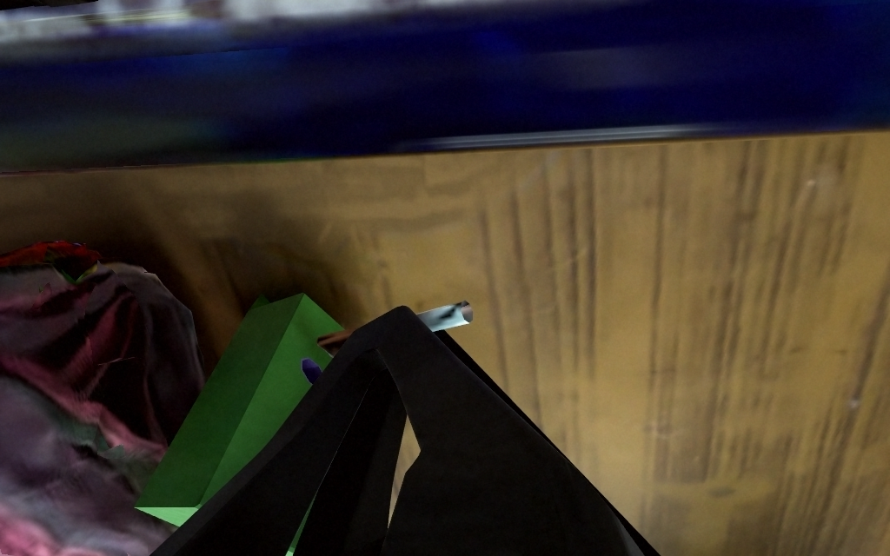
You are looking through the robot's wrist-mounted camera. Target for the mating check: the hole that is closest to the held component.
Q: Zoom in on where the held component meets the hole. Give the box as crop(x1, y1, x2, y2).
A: crop(280, 270, 410, 400)
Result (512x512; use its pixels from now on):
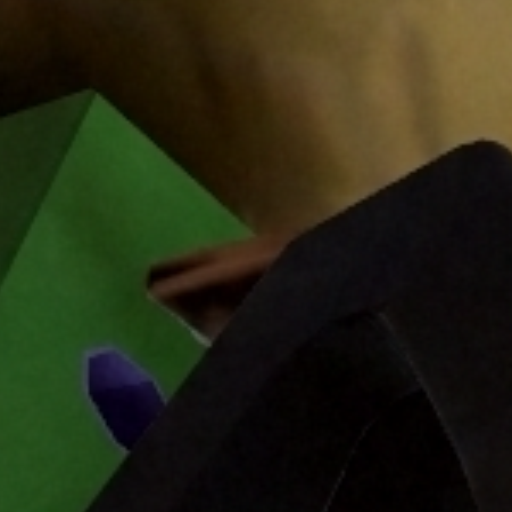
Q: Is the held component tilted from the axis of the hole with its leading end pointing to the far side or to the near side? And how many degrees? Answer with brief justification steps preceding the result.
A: Leading end at (167, 314)
10 mm back along its center line: (284, 283)
If it were straight, that would be at (284, 286)
The difference has a component of 1.3 px to the far side
At about 11.68 px/mm, that's 1.3 / 11.68 = 0.1 mm
Its rear end leans asin(0.1 / 10) = 1° that way, so its leading end points to the near side
So: 1° to the near side
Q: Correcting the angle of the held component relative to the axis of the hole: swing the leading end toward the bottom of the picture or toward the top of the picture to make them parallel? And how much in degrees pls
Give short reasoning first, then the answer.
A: Leading end at (167, 314)
10 mm back along its center line: (284, 283)
If it were straight, that would be at (284, 286)
The difference has a component of 3.0 px toward the top of the picture
At about 16.93 px/mm, that's 3.0 / 16.93 = 0.2 mm
Its rear end leans asin(0.2 / 10) = 1° that way, so its leading end points toward the bottom of the picture
So: 1° up
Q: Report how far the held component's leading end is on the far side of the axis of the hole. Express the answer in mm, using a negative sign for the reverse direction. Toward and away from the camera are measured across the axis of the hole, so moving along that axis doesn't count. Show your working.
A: Leading end at (167, 314), hole at (134, 410)
Gap along the axis ≈ 1.7 mm
Pushed straight in, it lands at (148, 318)
Its miss has a component of 30.7 px to the far side
Scale that way ≈ 12.33 px/mm
Offset = 30.7 / 12.33 = 2.5 mm
So: 2.5
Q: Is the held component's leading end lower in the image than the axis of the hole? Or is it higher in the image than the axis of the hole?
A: higher
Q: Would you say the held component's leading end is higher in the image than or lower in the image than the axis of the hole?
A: higher
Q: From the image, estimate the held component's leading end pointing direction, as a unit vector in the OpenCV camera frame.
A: [-0.83, 0.25, 0.50]
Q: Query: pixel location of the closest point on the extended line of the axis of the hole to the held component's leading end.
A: (153, 406)
